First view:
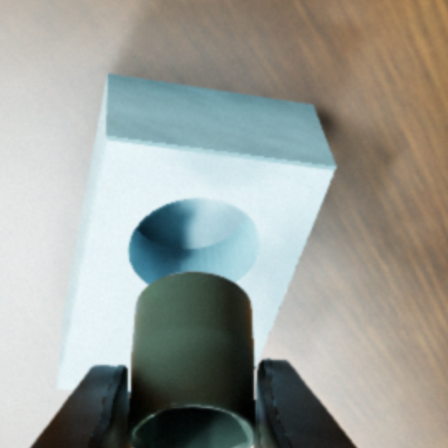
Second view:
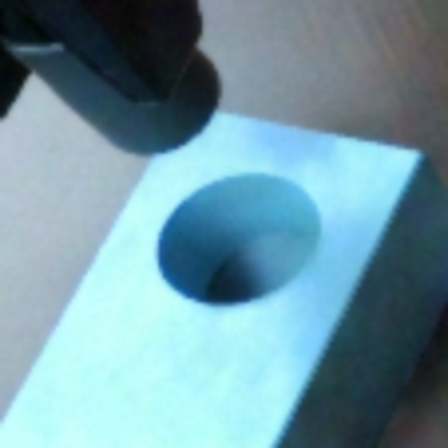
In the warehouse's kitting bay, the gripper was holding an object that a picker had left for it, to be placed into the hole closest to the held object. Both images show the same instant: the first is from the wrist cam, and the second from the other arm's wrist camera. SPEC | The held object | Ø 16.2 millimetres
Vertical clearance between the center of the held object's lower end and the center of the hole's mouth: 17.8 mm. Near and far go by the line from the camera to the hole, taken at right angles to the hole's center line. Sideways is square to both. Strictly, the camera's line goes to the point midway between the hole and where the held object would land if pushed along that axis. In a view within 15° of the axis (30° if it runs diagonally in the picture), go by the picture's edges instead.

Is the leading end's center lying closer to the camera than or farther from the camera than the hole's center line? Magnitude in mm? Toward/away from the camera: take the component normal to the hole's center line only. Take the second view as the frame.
5.7 mm farther
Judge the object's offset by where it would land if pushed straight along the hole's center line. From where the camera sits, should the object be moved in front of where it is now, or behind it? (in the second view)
in front
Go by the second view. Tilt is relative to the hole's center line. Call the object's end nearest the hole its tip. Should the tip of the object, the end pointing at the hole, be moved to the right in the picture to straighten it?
No
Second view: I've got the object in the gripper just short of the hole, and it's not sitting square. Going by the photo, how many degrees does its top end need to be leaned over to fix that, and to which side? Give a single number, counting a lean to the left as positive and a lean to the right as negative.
-7°
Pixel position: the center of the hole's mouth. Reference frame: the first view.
(194, 249)
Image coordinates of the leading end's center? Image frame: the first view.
(193, 306)
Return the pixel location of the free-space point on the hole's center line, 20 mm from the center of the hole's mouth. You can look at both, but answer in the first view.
(205, 348)
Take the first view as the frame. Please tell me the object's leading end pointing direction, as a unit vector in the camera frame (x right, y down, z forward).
[-0.02, -0.64, 0.77]
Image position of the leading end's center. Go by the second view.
(162, 103)
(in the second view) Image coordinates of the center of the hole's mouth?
(239, 238)
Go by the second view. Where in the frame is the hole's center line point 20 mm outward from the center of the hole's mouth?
(152, 130)
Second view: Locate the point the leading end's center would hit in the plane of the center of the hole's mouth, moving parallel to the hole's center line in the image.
(237, 200)
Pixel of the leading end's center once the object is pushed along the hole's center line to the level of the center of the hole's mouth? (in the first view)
(185, 221)
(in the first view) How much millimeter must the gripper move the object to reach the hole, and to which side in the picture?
1.1 mm to the right
